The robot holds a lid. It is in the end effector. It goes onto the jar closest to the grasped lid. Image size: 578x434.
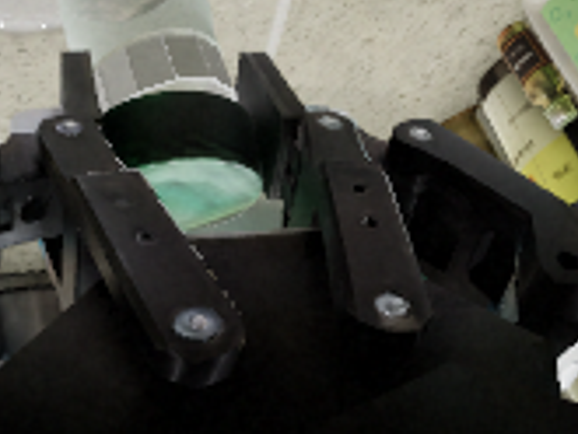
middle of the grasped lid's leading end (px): [169, 137]
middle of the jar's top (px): [170, 122]
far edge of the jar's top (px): [180, 154]
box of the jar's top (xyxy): [101, 76, 237, 160]
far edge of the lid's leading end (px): [181, 174]
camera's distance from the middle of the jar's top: 17.2 cm
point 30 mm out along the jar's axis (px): [204, 227]
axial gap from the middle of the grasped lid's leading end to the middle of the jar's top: 6.0 mm
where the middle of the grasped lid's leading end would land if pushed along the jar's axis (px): [163, 117]
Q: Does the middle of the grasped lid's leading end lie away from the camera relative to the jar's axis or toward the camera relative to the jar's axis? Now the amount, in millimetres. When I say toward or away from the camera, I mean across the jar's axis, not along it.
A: toward, 3.3 mm
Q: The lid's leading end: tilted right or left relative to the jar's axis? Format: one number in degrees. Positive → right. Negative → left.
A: 9
